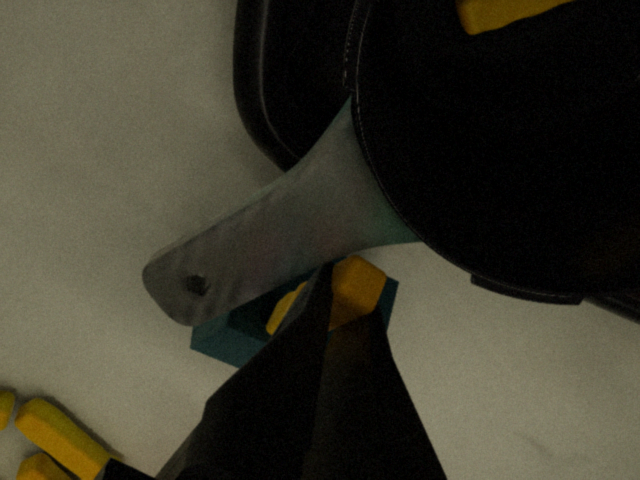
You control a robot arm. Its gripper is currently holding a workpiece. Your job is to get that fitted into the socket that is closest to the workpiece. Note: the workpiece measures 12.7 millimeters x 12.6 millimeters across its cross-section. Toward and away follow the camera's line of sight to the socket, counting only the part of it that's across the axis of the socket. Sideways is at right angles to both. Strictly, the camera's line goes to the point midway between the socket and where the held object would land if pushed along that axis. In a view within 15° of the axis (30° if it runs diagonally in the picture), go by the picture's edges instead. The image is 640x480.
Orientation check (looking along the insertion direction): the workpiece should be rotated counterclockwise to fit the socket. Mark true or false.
True

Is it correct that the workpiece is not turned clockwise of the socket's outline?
No

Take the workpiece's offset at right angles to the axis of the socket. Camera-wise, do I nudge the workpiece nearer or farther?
farther

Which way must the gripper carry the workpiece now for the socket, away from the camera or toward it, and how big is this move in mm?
Away from the camera, 3.7 mm.

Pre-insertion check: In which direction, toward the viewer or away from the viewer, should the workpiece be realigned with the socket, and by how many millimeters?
Away from the viewer, 3.7 mm

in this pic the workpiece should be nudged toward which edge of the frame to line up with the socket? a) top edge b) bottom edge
a
